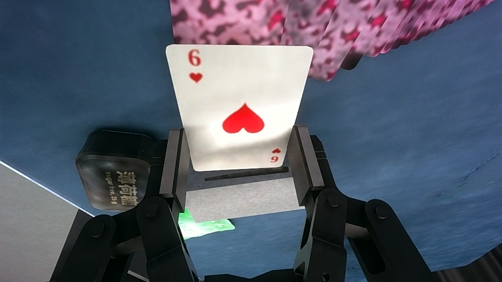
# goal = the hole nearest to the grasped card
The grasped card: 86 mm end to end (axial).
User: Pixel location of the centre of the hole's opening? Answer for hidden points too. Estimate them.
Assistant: (246, 173)
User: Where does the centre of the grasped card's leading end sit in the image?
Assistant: (238, 169)
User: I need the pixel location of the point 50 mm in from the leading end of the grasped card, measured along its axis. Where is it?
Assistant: (239, 114)
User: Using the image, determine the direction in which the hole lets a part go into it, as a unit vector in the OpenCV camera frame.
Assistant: [0.11, 0.67, 0.74]
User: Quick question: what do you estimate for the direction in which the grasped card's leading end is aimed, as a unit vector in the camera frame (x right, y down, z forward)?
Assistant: [-0.05, 0.63, 0.78]
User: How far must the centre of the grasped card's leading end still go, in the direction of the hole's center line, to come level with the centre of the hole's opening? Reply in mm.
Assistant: 15.9 mm
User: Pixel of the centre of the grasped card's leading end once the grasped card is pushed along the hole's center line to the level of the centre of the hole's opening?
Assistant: (242, 182)
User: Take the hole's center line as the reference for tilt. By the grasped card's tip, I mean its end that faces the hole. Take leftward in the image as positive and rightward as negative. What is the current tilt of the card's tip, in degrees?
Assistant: 8°
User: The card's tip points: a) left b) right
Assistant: a
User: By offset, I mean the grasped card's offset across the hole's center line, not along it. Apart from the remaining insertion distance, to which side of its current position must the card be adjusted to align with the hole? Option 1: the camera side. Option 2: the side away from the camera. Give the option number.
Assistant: 2
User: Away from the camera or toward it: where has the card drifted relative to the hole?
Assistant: Toward it
